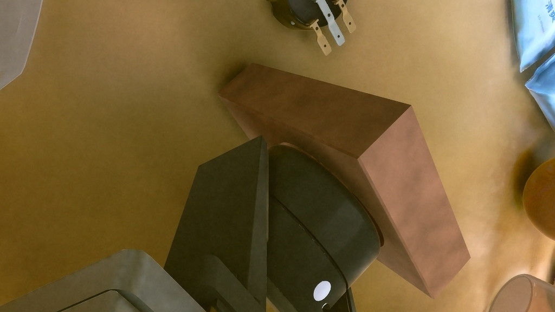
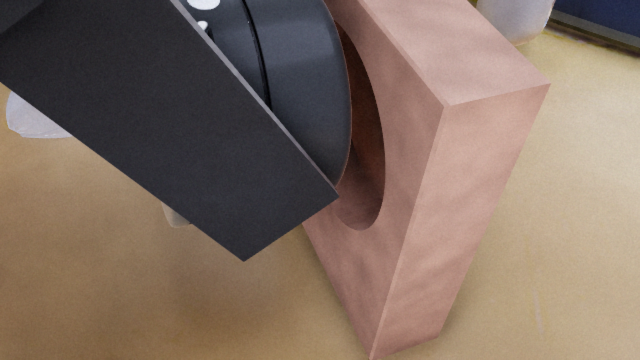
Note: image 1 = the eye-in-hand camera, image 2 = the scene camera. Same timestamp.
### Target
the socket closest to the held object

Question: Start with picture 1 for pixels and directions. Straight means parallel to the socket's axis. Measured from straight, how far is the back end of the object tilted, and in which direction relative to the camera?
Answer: 3°, toward the camera
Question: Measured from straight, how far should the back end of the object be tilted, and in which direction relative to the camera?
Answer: 3°, away from the camera
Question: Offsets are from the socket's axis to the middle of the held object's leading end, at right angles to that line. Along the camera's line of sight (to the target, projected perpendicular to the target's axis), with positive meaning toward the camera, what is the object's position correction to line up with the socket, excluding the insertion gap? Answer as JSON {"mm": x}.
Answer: {"mm": -10}
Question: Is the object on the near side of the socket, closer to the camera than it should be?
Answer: Yes
